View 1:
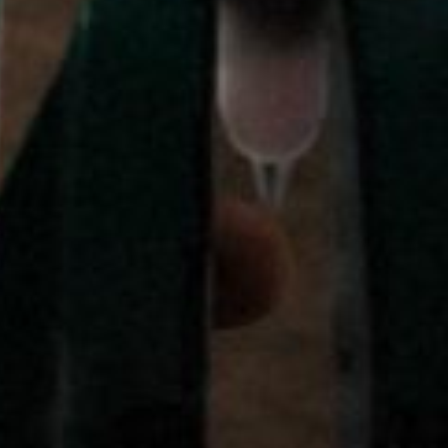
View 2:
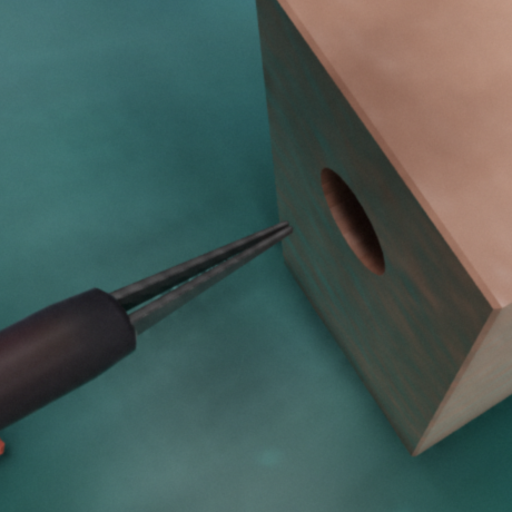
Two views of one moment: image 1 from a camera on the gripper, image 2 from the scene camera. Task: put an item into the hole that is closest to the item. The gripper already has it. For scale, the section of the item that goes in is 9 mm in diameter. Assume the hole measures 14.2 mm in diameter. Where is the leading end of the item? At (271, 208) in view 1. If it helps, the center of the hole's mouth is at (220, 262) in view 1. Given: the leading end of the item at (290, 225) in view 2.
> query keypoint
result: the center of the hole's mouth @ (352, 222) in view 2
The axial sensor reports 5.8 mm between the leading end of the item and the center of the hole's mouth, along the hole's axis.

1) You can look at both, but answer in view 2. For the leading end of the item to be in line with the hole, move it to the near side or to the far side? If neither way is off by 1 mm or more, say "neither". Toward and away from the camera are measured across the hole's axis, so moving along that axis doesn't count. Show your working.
View 2: leading end at (290, 225), hole at (352, 222)
View 1: leading end at (271, 208), hole at (220, 262)
Let g be the gap along the axis, d the offset away from view 2's camera, and s the offset downward in view 2
s ≈ -3.1 mm
In view 2 it looks 6.8 mm out along the axis: 0.97 g + 0.26 d = 6.8
In view 1 it looks 5.8 mm out along the axis: 0.45 g + 0.86 d + 0.24 s = 5.8
Solving: g = 5.8 mm, d = 4.6 mm
Answer: near side

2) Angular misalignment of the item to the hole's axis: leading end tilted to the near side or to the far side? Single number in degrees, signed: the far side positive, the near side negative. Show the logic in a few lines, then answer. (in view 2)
If it were straight, the item would be seen about 79° from end-on
It's seen about 69° from end-on
Its tail end leans 79 - 69 = 10° to the near side, so its leading end points to the far side
Answer: +10

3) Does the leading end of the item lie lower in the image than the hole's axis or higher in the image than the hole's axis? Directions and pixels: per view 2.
higher
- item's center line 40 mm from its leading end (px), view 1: (273, 41)
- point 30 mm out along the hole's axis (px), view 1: (240, 107)
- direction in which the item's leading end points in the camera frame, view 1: [0.06, 0.32, 0.95]
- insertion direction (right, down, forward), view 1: [-0.02, 0.45, 0.89]
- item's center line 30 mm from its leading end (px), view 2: (53, 352)
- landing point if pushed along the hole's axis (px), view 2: (331, 204)
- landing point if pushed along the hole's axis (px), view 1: (267, 235)

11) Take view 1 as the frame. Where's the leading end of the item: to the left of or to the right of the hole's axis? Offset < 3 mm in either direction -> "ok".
right

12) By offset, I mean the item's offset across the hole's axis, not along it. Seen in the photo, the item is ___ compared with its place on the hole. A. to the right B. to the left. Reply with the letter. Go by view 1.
A
